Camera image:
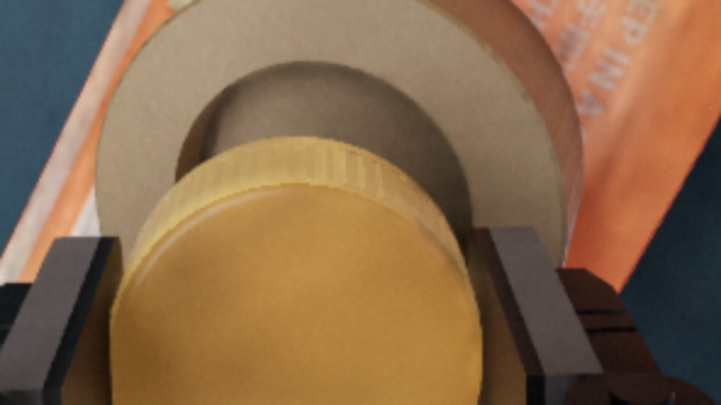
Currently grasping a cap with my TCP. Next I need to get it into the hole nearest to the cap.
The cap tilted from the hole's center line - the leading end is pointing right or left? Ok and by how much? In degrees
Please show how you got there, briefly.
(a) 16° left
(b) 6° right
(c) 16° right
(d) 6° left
Leading end at [296, 303]
10 mm back along its center line: [295, 338]
If it were straight, that would be at [270, 342]
The difference has a component of 24.1 px right
At about 8.9 px/mm, that's 24.1 / 8.9 = 2.7 mm
Its rear end leans asin(2.7 / 10) = 16° that way, so its leading end points left
So: a
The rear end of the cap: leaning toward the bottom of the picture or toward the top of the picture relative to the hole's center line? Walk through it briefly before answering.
Leading end at [296, 303]
10 mm back along its center line: [295, 338]
If it were straight, that would be at [270, 342]
The difference has a component of 5.4 px toward the top of the picture
At about 8.58 px/mm, that's 5.4 / 8.58 = 0.6 mm
Its rear end leans asin(0.6 / 10) = 3° that way, so its leading end points toward the bottom of the picture
So: up
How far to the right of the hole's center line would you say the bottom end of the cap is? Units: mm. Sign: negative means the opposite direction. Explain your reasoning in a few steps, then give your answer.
Leading end at [296, 303], hole at [319, 211]
Gap along the axis ≈ 27.9 mm
Pushed straight in, it lands at [355, 216]
Its miss has a component of 36.2 px right
Scale that way ≈ 7.21 px/mm
Offset = 36.2 / 7.21 = 5.0 mm
So: +5.0
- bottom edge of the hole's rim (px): [319, 354]
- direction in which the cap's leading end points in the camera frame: [-0.01, -0.13, 0.99]
